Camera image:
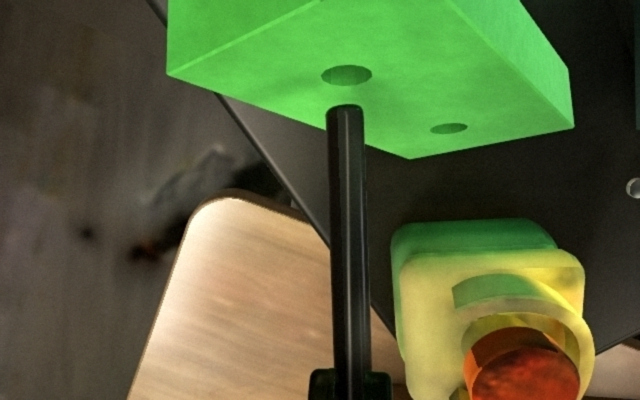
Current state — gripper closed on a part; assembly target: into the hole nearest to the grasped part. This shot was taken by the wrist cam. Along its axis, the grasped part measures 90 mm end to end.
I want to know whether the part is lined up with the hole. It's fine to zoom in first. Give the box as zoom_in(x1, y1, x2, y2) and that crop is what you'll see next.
zoom_in(220, 0, 460, 240)
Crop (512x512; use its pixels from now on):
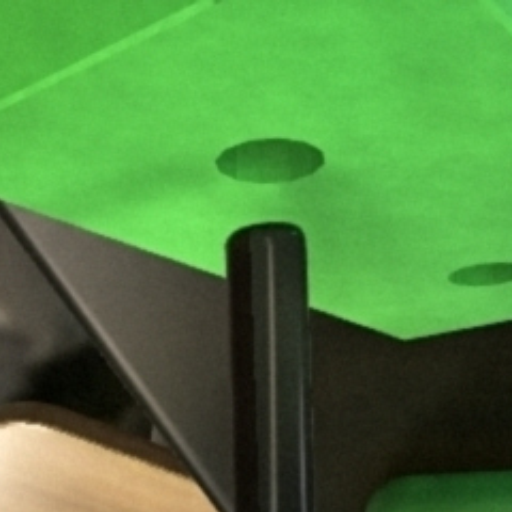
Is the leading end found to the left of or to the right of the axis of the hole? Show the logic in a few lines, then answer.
Leading end at (265, 225), hole at (270, 162)
Gap along the axis ≈ 9.2 mm
Pushed straight in, it lands at (263, 152)
Its miss has a component of 6.5 px to the left
Scale that way ≈ 8.26 px/mm
Offset = 6.5 / 8.26 = 0.8 mm
So: Left
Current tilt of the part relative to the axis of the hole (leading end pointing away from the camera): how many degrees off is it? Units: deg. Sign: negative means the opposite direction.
-9
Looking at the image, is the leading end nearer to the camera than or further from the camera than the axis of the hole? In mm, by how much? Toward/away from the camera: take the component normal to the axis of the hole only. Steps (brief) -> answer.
Leading end at (265, 225), hole at (270, 162)
Gap along the axis ≈ 9.2 mm
Pushed straight in, it lands at (263, 152)
Its miss has a component of 10.1 px nearer to the camera
Scale that way ≈ 3.44 px/mm
Offset = 10.1 / 3.44 = 2.9 mm
So: 2.9 mm nearer
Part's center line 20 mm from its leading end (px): (272, 394)
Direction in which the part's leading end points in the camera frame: [-0.04, -1.00, -0.01]
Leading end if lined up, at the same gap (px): (272, 233)
